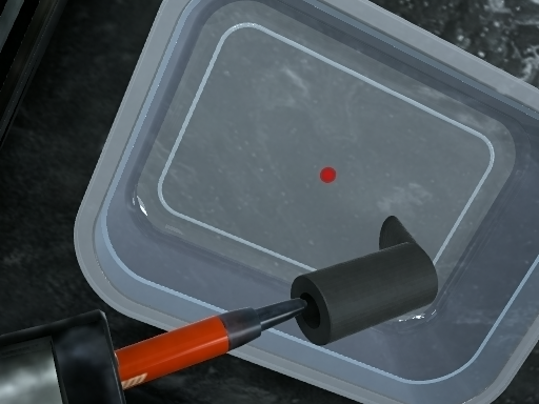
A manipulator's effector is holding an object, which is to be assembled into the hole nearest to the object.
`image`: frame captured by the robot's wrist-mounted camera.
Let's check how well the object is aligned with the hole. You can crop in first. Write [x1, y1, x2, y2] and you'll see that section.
[180, 230, 340, 390]
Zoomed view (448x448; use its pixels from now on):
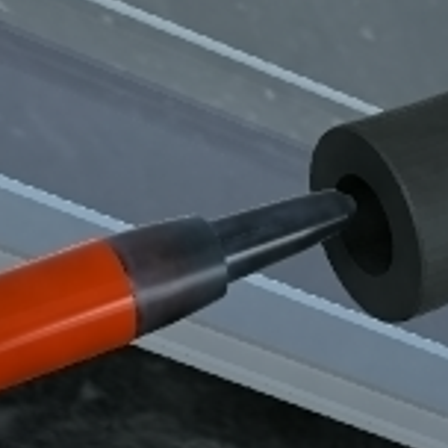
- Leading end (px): [353, 203]
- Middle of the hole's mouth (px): [362, 225]
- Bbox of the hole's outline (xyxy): [334, 173, 392, 276]
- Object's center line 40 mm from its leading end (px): [84, 300]
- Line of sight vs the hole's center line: 61.9 degrees
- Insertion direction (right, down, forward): [0.86, -0.21, 0.46]
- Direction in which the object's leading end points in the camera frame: [0.85, -0.22, 0.48]
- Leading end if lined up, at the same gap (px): [349, 230]
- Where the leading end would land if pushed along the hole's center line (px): [366, 199]
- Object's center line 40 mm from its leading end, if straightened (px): [81, 296]

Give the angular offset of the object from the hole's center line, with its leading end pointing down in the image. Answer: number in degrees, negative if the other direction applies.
-0.8

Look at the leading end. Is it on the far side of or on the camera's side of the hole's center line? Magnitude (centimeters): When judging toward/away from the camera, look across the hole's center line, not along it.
Camera's side, 0.35 cm

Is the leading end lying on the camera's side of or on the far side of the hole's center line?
Camera's side

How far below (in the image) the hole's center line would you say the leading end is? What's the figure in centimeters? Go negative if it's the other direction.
-0.31

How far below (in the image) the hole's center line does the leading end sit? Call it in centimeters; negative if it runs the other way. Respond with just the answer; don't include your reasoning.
-0.31
